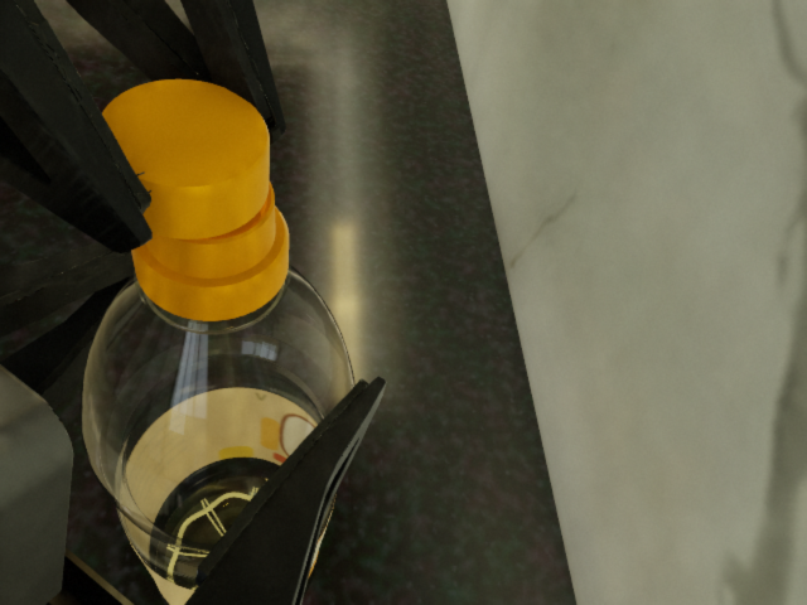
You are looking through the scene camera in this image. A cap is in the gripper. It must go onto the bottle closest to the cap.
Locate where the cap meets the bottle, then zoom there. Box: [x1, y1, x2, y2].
[0, 0, 310, 310]
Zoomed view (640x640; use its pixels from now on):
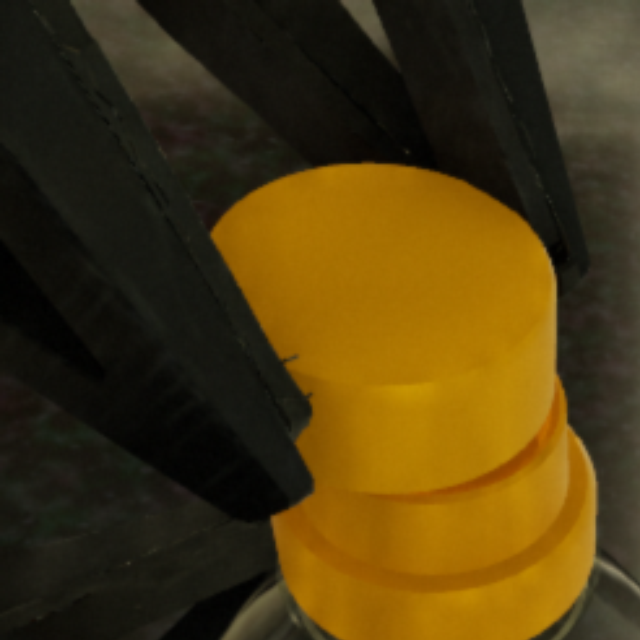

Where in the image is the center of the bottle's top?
(429, 399)

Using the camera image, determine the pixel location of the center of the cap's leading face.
(392, 374)

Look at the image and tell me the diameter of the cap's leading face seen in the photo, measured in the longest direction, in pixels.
335 px

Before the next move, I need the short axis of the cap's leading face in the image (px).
227 px

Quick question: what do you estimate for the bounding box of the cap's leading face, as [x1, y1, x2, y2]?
[219, 267, 554, 495]

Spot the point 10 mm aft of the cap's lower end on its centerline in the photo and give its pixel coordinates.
(384, 289)

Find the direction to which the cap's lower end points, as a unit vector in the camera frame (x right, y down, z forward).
[-0.20, 0.57, 0.80]

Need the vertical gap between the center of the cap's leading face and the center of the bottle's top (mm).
1.6 mm

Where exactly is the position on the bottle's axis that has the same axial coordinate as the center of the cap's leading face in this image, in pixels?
(428, 386)

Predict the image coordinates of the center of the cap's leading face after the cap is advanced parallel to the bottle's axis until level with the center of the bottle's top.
(394, 387)

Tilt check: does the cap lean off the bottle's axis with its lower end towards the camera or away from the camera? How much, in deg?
Away, 1°

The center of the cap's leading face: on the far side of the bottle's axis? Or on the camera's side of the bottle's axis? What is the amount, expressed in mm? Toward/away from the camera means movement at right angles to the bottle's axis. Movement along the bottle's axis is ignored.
Far side, 1.7 mm

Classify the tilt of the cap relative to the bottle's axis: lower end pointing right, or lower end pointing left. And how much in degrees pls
Left, 1°

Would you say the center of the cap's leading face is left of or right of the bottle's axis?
Left

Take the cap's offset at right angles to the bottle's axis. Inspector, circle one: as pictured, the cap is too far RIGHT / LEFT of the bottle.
Left
